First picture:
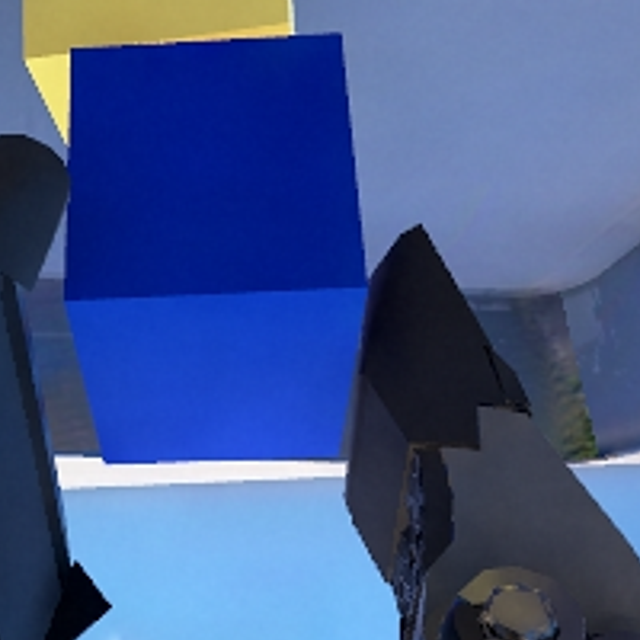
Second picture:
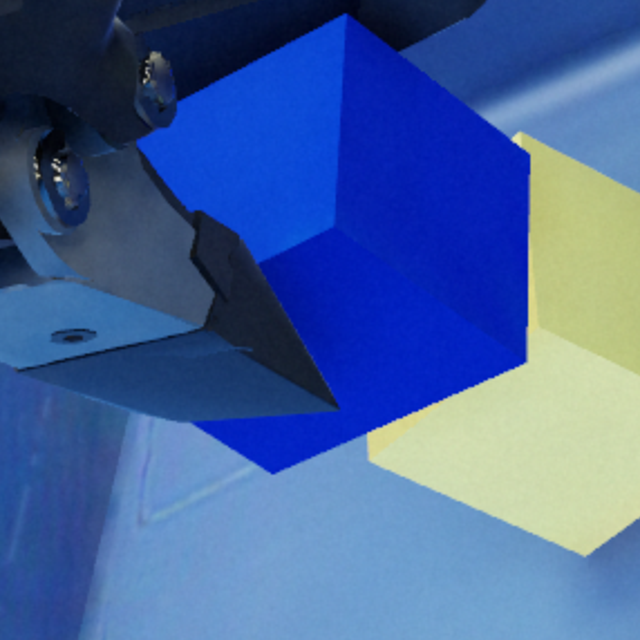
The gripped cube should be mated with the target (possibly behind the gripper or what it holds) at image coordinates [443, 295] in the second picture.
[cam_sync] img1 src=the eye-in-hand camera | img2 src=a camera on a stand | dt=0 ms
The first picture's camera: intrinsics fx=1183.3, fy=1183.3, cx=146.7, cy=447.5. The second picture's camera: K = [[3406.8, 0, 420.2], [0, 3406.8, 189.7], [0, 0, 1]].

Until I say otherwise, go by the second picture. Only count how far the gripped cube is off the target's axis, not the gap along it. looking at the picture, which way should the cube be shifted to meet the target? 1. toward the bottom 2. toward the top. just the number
2
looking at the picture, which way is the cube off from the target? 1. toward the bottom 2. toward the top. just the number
1
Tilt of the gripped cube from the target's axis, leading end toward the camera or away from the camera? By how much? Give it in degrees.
Away, 7°
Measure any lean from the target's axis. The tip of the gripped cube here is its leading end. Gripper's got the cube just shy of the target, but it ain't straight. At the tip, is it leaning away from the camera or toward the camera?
Away
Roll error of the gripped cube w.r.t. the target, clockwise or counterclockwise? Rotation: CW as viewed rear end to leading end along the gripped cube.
Clockwise
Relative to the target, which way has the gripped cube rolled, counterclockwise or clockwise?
Clockwise
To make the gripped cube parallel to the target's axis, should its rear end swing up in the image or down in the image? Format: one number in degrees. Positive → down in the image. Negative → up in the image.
7
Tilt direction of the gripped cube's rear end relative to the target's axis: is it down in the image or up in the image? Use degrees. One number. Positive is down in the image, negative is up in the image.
-7
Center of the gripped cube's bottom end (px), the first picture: (209, 155)
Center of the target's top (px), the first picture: (176, 115)
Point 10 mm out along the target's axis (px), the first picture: (179, 195)
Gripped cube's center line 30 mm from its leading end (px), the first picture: (218, 388)
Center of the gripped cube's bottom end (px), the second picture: (401, 315)
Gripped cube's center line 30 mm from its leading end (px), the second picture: (211, 182)
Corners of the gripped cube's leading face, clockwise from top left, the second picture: (286, 271), (530, 154), (527, 363), (272, 474)
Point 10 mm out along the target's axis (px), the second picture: (372, 260)
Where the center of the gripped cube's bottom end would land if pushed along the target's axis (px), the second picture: (431, 329)
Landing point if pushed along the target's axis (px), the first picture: (207, 122)
